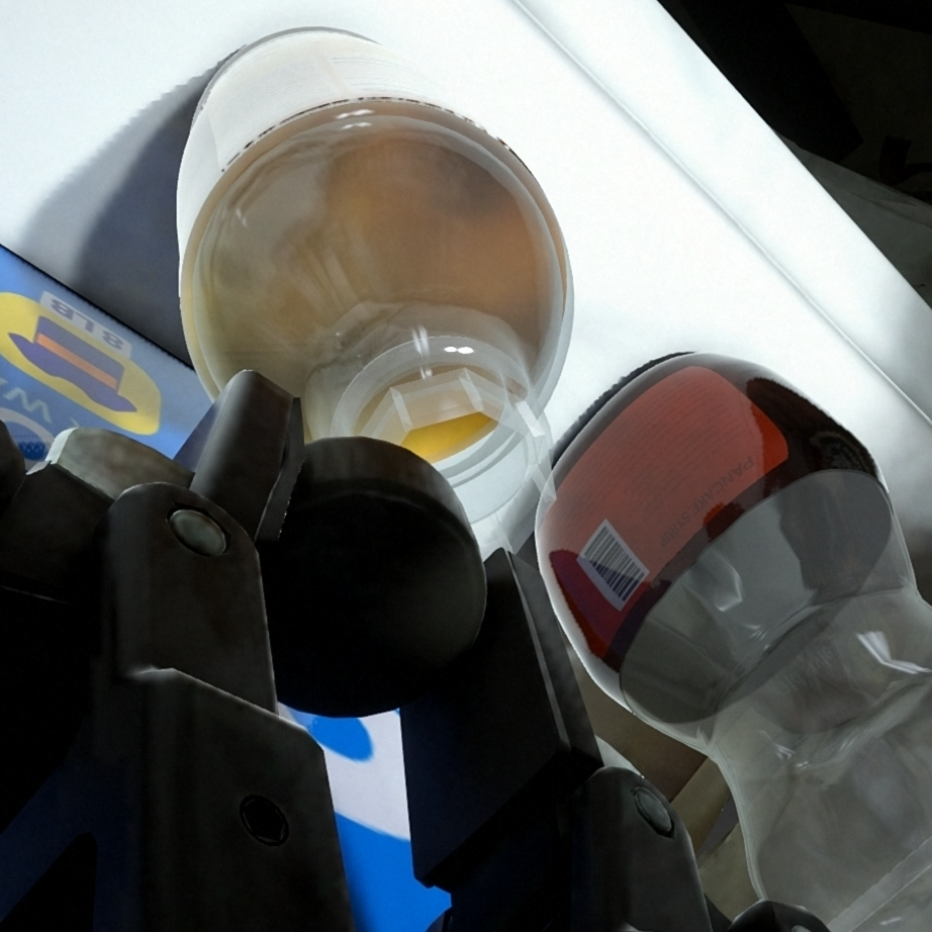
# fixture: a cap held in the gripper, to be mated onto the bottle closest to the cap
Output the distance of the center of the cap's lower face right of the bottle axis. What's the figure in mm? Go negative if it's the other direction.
-15.4
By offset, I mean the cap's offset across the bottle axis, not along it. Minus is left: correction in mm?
15.4 mm
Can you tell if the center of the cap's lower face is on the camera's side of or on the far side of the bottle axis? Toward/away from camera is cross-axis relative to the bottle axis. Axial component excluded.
far side
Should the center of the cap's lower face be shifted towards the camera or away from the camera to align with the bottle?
towards
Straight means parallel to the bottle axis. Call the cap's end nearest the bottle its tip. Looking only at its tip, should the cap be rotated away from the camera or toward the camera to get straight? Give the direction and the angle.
Toward the camera, 7.4°
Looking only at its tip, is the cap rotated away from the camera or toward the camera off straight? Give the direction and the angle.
Away from the camera, 7.4°
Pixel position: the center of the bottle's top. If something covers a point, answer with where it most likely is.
[461, 493]
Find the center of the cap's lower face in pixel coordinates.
[345, 555]
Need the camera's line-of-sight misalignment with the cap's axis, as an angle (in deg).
25.6
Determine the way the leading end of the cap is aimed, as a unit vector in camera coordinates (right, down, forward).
[-0.18, -0.36, 0.91]
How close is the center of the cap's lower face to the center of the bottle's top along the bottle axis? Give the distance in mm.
3.9 mm
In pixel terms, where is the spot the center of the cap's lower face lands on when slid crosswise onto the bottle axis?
[468, 509]
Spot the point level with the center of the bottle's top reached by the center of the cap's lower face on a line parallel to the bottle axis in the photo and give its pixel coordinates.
[341, 538]
